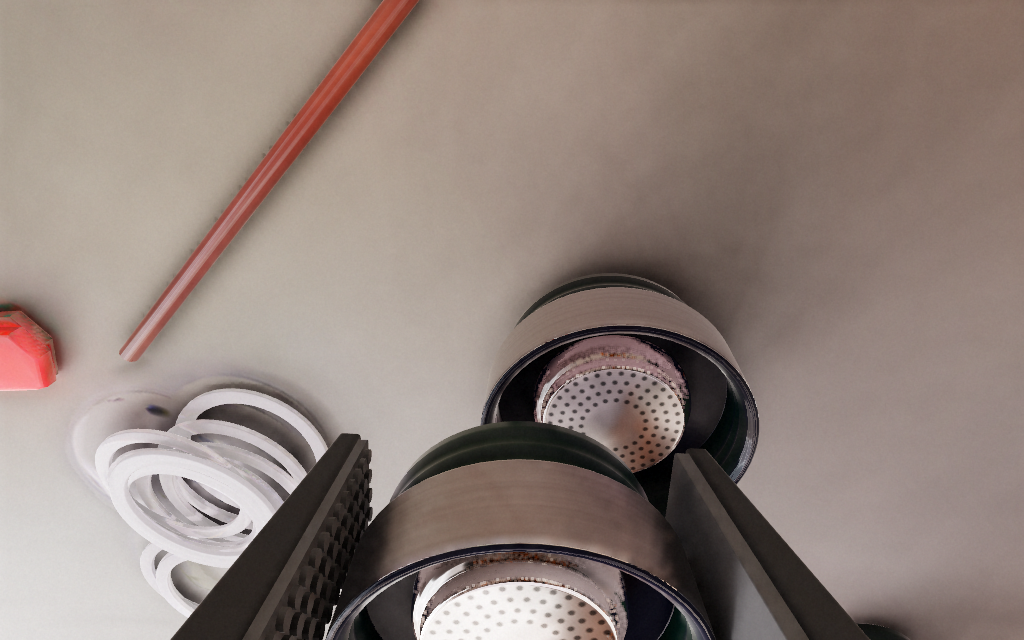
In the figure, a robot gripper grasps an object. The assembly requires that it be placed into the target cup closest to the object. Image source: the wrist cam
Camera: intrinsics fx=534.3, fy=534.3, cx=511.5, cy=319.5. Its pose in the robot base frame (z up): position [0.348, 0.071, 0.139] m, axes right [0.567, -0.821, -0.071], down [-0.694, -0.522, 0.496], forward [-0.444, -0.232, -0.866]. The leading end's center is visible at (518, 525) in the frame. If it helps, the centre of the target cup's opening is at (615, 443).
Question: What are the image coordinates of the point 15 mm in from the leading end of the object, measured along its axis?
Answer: (519, 580)
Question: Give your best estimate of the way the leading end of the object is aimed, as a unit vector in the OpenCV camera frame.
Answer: [0.01, -0.42, 0.91]
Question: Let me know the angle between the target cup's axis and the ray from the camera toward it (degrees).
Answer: 43
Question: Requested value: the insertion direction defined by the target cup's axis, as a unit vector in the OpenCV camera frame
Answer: [0.07, -0.50, 0.87]
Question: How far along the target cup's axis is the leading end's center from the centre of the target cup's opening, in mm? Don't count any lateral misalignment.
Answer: 17.0 mm
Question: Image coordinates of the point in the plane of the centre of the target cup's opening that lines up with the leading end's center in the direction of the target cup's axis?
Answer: (522, 471)
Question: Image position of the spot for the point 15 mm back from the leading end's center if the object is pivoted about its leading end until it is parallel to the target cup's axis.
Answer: (514, 584)
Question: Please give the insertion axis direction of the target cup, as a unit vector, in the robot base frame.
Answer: [0.00, 0.00, -1.00]
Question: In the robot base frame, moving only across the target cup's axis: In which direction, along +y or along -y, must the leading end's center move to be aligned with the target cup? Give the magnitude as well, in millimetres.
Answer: 12.7 mm -y
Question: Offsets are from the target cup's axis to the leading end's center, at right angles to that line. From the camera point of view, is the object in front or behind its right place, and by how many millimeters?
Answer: Behind, 9.4 mm
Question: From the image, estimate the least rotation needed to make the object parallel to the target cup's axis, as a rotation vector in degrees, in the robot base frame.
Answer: [0, -6, 0]
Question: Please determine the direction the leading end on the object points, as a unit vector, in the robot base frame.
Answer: [-0.11, 0.00, -0.99]
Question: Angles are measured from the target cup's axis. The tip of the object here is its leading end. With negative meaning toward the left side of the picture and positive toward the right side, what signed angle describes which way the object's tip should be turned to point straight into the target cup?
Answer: +4°
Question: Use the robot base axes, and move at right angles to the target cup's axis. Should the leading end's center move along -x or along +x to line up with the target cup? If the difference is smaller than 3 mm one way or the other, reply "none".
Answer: +x
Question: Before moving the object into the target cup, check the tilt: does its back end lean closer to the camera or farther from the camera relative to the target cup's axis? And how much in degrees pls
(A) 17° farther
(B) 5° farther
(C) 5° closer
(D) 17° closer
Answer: C
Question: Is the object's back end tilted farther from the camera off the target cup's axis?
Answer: No
